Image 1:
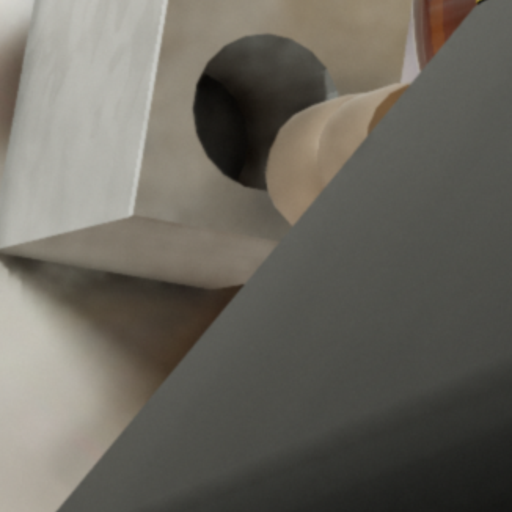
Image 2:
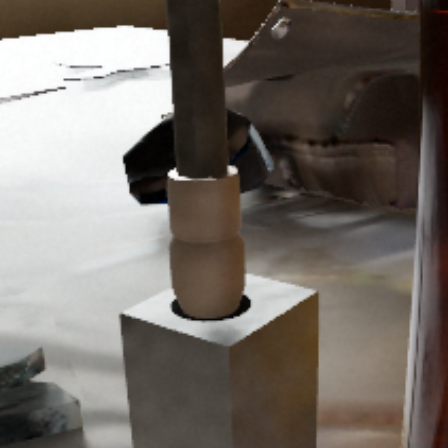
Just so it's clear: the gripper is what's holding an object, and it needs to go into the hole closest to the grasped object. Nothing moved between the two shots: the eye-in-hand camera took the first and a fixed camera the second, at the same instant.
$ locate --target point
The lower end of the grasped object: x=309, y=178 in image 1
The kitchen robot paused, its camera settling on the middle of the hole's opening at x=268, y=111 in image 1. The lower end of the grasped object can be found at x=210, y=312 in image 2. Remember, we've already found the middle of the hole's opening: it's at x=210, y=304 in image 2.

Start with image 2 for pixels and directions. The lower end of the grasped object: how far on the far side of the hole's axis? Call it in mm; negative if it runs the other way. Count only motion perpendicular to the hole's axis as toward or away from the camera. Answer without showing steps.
-7.4

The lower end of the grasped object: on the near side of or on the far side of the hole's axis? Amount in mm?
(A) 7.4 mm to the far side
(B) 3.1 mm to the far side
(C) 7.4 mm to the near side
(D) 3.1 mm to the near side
C

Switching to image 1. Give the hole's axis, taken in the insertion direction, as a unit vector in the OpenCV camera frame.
[-0.52, 0.16, 0.84]

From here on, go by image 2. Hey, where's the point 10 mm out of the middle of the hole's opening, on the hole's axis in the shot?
x=208, y=254

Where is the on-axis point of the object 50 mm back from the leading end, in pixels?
x=194, y=26

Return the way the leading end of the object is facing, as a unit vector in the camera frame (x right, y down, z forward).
[0.06, 0.93, 0.35]

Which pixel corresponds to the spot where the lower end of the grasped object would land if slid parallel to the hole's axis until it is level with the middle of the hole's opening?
x=210, y=321

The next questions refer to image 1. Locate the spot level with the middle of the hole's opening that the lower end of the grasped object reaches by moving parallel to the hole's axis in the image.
x=302, y=179
